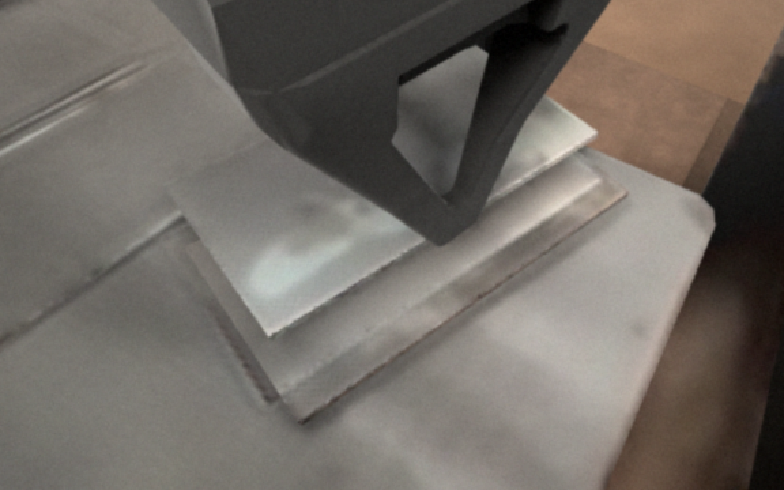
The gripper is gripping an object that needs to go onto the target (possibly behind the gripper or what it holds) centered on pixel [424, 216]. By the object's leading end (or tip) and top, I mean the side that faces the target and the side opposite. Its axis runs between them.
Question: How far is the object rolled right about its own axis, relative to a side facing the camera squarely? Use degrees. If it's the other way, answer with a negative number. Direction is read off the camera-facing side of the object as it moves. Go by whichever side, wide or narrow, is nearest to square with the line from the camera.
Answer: 31
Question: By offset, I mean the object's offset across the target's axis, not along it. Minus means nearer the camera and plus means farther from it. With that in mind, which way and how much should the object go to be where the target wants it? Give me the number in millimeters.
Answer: -18.8 mm
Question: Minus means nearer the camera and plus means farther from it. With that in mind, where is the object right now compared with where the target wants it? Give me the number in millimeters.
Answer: +18.8 mm
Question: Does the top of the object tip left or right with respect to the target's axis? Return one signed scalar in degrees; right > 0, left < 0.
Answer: -1
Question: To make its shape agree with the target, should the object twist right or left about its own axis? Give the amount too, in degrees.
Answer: 1° left
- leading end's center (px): (397, 162)
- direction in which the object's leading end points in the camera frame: [-0.05, 0.54, 0.84]
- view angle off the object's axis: 47°
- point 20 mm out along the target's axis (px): (421, 165)
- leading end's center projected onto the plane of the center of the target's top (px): (397, 170)
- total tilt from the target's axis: 1°
